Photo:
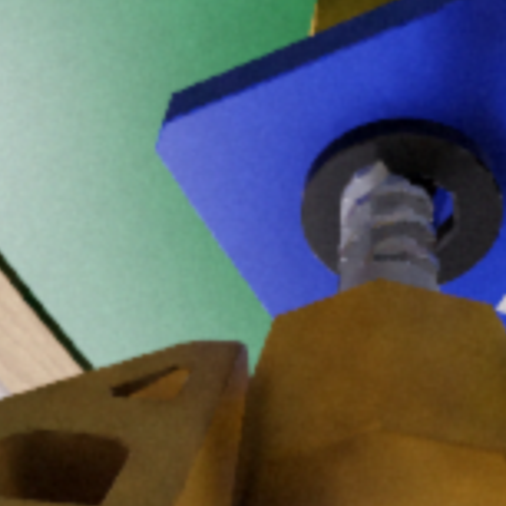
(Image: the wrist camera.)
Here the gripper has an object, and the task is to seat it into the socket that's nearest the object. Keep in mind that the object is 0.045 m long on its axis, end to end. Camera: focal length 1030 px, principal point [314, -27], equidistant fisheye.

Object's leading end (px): [387, 193]
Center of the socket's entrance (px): [402, 219]
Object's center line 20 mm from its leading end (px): [388, 316]
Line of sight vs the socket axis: 38.4°
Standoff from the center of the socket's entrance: 2.6 mm
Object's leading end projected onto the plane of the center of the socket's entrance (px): [386, 179]

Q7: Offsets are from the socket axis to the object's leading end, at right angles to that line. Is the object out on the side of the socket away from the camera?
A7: No

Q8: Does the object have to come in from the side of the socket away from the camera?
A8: No

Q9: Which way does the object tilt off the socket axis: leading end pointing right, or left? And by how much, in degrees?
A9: 0.6° right
